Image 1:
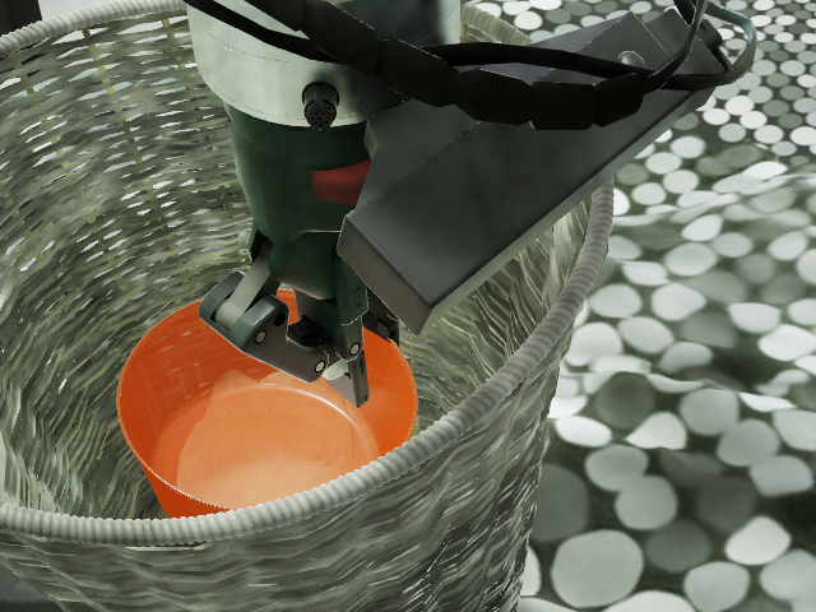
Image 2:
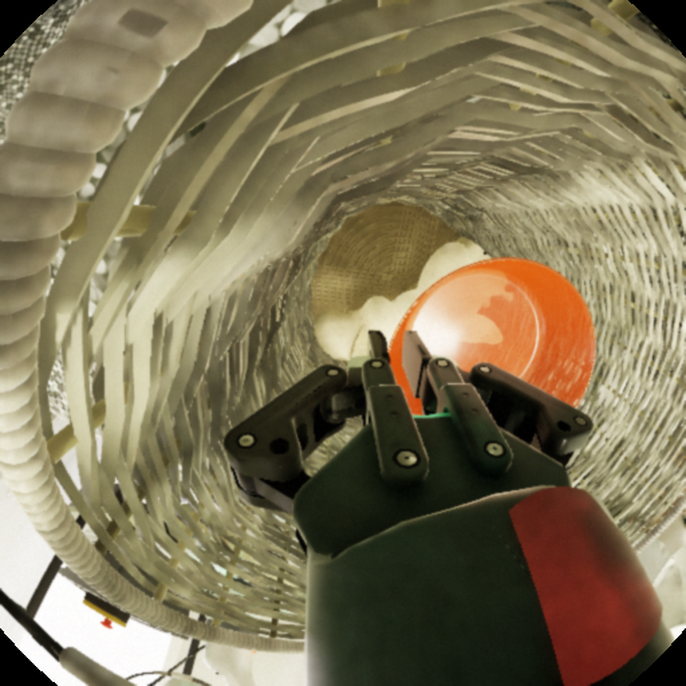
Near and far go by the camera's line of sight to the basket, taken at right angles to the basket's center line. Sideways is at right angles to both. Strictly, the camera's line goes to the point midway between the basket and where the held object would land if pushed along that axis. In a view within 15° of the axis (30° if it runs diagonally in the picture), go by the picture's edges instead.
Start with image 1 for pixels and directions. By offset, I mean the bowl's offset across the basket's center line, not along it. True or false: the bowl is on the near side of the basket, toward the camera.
True
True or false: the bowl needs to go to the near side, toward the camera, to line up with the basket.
False
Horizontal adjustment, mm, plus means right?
5.3 mm
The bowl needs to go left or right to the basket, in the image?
Right
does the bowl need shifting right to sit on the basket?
yes
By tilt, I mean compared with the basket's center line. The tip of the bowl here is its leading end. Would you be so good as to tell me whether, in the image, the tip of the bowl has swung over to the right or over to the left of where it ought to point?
It has swung 6° over to the left.
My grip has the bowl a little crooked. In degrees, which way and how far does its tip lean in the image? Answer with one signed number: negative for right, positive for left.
6°
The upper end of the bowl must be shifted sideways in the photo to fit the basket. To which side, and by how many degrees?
Left, 6°
